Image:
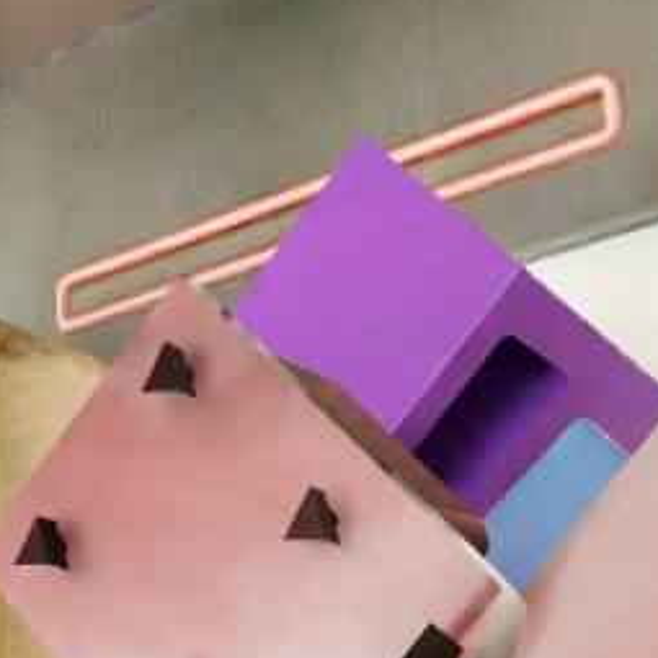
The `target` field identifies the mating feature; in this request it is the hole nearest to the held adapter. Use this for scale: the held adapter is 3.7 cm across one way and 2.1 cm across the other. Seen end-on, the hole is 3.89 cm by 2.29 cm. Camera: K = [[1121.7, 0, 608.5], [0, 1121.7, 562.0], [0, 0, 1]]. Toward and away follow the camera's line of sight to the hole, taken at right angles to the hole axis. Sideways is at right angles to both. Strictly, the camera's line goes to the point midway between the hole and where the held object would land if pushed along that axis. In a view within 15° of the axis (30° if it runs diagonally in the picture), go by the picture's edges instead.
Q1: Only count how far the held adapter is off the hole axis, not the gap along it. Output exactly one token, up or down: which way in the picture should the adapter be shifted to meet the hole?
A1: up

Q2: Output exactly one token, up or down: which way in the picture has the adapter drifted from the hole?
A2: down

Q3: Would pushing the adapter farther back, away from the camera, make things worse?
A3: No

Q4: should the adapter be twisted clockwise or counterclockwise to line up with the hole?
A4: counterclockwise

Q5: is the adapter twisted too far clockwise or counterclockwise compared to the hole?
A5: clockwise
